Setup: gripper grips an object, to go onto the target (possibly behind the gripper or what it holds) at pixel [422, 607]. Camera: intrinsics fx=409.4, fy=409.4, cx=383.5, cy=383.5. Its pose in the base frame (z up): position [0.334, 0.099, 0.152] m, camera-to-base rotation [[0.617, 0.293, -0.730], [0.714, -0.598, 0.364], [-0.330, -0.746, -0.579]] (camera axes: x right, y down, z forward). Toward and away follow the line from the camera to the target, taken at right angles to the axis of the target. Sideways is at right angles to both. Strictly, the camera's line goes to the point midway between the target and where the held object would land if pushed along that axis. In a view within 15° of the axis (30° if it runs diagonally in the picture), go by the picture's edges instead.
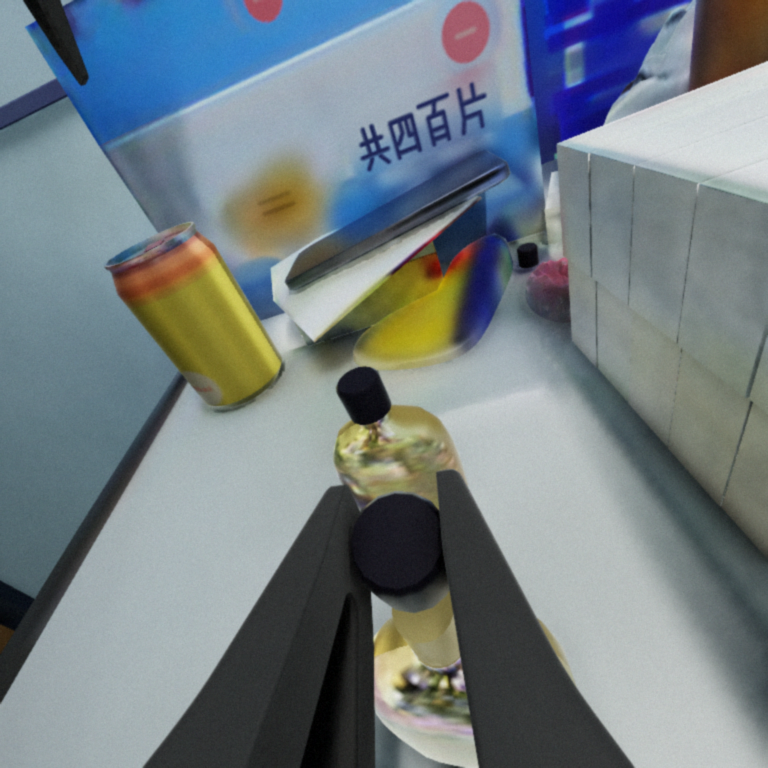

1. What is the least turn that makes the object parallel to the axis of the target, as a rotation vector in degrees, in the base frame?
[-5, -15, 0]
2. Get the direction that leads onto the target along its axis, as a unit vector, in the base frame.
[0.00, 0.00, -1.00]
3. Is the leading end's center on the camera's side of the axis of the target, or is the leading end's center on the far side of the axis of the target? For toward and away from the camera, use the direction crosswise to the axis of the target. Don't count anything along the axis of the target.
Far side
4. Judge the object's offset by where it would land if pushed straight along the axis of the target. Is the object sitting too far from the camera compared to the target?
Yes
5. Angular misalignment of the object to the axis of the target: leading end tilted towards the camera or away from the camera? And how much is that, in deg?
16° away
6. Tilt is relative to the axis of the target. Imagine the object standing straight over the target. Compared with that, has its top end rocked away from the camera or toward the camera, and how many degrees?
Toward the camera, 16 degrees.
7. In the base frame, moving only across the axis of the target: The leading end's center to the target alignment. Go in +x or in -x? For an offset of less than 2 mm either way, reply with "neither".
neither
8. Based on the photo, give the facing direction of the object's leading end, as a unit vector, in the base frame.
[-0.26, 0.08, -0.96]
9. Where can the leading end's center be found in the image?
(411, 562)
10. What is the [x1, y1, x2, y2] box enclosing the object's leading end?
[368, 518, 456, 613]
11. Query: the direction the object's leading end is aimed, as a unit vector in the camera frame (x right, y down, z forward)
[0.21, 0.59, 0.78]
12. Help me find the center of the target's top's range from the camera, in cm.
8.4 cm
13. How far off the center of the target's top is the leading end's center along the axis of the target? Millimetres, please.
10.1 mm
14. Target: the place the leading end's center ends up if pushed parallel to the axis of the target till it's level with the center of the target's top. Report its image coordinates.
(427, 589)
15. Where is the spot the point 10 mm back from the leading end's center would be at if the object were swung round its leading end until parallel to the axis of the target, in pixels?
(393, 531)
